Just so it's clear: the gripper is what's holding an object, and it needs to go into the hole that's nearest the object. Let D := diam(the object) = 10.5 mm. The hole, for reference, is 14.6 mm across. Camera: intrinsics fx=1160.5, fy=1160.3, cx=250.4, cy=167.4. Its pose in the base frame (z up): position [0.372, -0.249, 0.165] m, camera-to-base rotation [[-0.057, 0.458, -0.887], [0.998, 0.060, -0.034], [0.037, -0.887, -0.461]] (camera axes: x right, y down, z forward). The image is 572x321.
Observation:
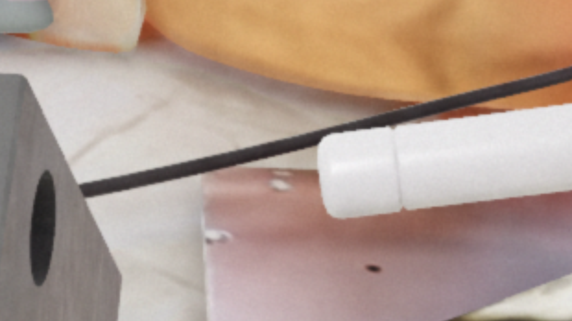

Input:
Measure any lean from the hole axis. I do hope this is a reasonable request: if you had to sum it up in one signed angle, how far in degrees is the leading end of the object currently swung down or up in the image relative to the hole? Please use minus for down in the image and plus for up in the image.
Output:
-10°
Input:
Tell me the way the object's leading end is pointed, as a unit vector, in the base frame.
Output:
[0.00, -0.98, -0.21]
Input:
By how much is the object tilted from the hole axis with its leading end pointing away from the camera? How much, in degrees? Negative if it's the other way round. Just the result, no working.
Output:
6
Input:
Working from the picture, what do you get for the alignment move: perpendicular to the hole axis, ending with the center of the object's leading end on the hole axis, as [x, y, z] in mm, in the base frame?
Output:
[2.9, 0.0, -7.9]
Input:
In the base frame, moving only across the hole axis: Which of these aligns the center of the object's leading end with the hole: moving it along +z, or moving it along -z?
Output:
-z
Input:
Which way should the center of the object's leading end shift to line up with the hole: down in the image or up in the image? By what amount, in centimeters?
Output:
Down, 0.83 cm
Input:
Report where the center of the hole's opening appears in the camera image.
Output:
[43, 228]
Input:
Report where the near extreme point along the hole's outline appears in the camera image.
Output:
[30, 229]
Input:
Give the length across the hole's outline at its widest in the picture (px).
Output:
117 px
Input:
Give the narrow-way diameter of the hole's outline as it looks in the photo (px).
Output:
24 px
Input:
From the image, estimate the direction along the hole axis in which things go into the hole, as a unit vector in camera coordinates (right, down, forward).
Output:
[-1.00, -0.06, 0.03]
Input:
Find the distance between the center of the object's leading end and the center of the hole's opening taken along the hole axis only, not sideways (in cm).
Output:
3.44 cm
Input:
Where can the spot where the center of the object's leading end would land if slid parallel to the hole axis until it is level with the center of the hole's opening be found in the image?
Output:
[45, 161]
